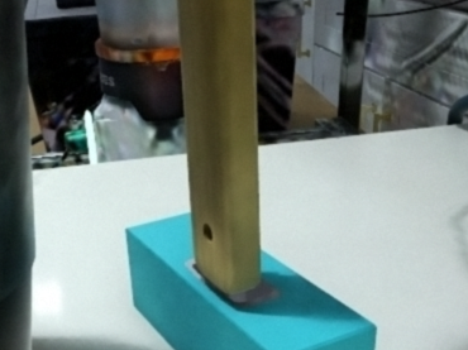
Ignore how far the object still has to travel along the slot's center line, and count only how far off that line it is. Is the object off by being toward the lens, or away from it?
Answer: Toward the lens, 6.0 mm.

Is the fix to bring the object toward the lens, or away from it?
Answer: Away from the lens, 6.0 mm.

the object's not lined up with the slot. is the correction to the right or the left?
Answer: to the right

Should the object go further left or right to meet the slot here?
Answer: right

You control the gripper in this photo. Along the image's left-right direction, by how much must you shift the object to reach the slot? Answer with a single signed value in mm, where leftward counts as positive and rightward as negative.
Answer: -1.1 mm
